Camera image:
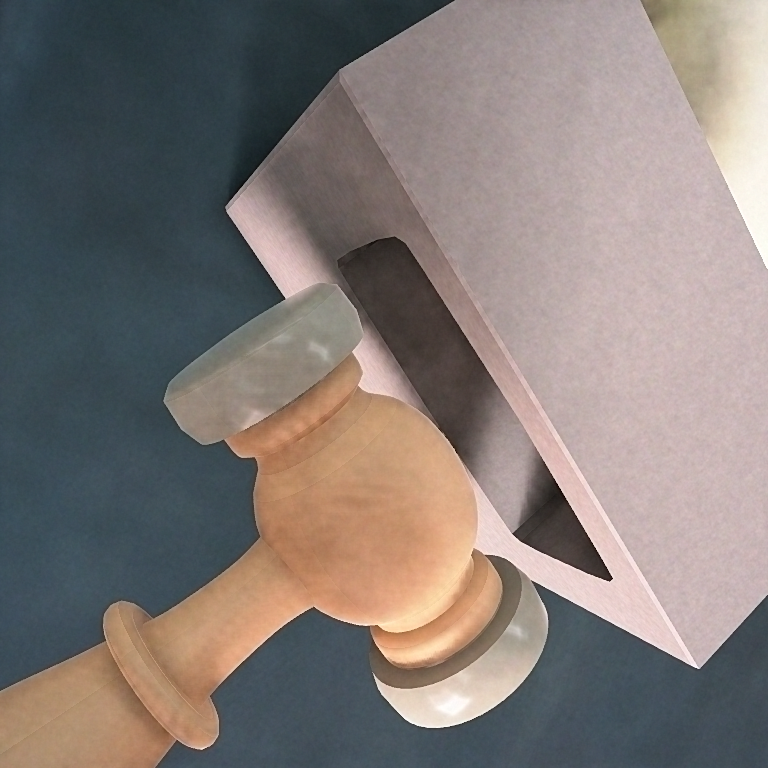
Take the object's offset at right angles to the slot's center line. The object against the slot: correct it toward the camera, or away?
away
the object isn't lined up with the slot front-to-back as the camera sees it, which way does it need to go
back, away from the camera
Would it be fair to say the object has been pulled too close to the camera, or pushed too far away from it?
pulled
